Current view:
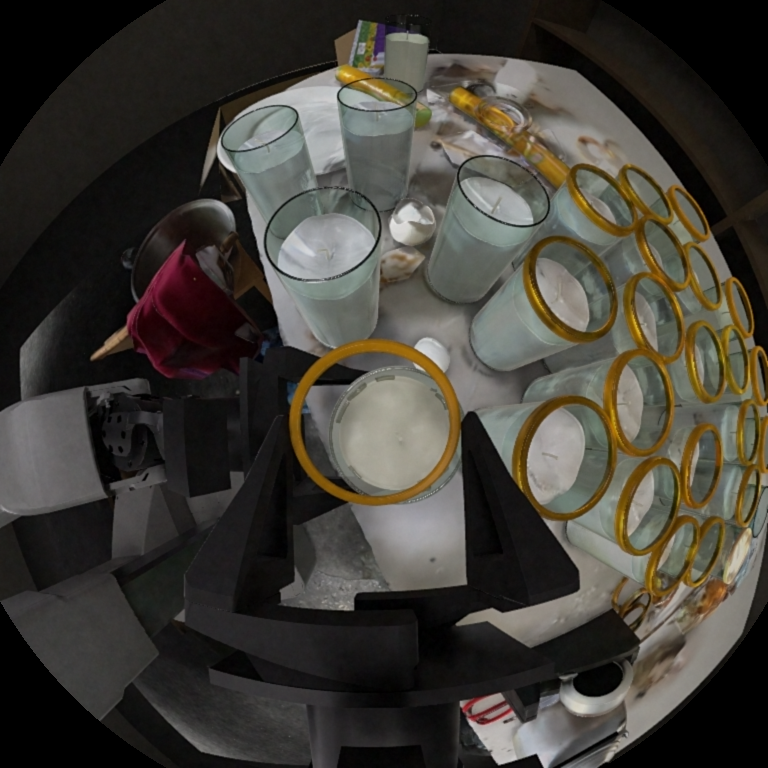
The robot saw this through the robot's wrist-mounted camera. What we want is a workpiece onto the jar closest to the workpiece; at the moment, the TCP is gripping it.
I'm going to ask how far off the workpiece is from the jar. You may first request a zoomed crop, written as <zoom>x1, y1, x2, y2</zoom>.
<zoom>190, 220, 550, 580</zoom>
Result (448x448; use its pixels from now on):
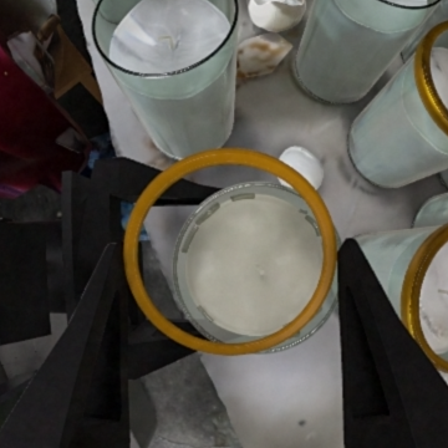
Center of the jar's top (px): (260, 269)
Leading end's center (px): (230, 254)
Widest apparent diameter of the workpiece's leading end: 205 px
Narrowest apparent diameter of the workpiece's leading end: 198 px
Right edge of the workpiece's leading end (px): (333, 252)
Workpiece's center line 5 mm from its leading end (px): (230, 257)
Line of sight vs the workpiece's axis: 14 deg
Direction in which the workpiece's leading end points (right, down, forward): [-0.03, -0.12, 0.99]
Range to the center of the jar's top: 14.9 cm
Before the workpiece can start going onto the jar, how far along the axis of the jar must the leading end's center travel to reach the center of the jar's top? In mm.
Hard to tell when looking along the axis: probably 0 to 15 mm. A side view would help.
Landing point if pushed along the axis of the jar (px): (231, 253)
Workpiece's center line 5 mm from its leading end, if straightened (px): (230, 254)
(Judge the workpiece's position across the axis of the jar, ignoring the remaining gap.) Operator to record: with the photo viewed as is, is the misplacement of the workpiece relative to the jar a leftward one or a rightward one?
Leftward
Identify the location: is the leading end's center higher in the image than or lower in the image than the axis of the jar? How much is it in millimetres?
Higher, 6 mm
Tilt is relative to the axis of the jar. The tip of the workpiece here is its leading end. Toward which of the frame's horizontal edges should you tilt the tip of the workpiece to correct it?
Toward the bottom edge
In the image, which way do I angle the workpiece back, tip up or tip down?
Tip down
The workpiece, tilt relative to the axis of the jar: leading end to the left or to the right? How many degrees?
Left, 1 deg
